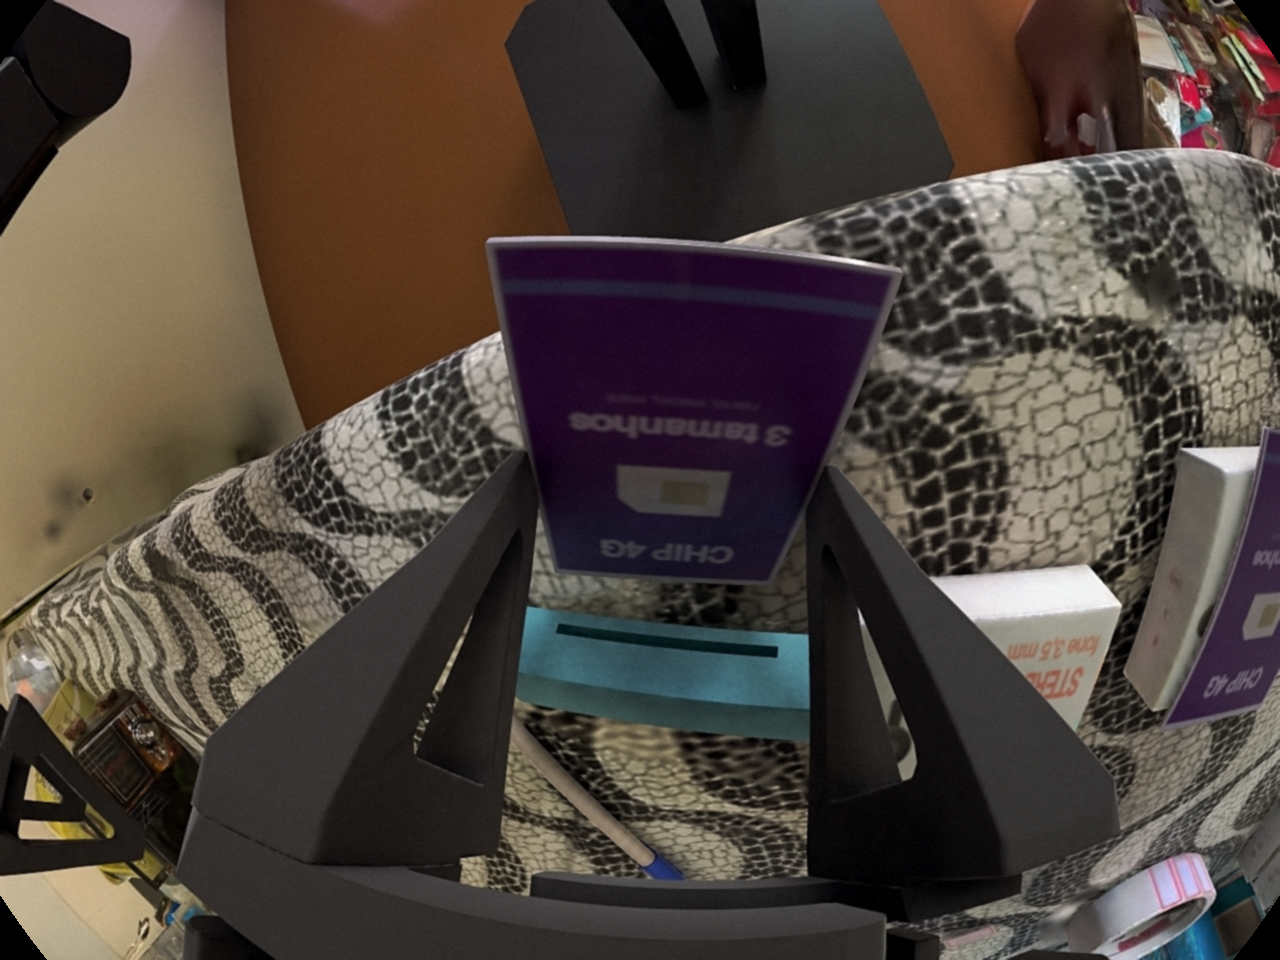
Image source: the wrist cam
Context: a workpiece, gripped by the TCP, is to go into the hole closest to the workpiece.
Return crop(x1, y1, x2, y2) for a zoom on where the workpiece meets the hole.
crop(270, 90, 950, 770)
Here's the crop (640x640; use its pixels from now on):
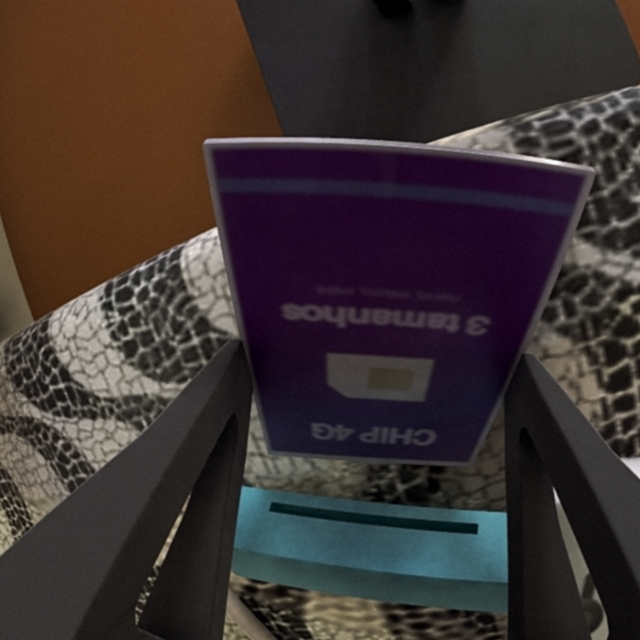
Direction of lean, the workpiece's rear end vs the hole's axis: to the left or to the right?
right
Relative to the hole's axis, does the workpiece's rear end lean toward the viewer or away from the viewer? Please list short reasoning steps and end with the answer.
If it were straight, the workpiece would be seen about 36° from end-on
It's seen about 27° from end-on
Its rear end leans 36 - 27 = 9° toward the viewer, so its leading end points away from the viewer
So: toward
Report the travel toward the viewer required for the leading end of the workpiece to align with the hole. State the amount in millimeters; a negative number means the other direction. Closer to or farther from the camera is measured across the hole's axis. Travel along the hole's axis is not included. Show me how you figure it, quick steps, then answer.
Leading end at (370, 459), hole at (369, 519)
Gap along the axis ≈ 6.4 mm
Pushed straight in, it lands at (373, 471)
Its miss has a component of 45.5 px away from the viewer
Scale that way ≈ 3.04 px/mm
Offset = 45.5 / 3.04 = 15.0 mm
So: +15.0
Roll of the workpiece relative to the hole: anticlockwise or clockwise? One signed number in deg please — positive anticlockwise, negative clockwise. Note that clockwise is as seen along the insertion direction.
+8
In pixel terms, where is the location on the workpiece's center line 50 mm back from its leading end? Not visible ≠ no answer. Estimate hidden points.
(384, 340)
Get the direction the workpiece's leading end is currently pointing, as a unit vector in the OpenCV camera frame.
[-0.02, 0.61, 0.79]
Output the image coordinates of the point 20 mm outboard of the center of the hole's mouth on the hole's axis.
(358, 480)
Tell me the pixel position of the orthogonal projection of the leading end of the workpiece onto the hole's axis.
(366, 508)
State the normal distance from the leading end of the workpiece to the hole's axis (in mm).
15.5 mm
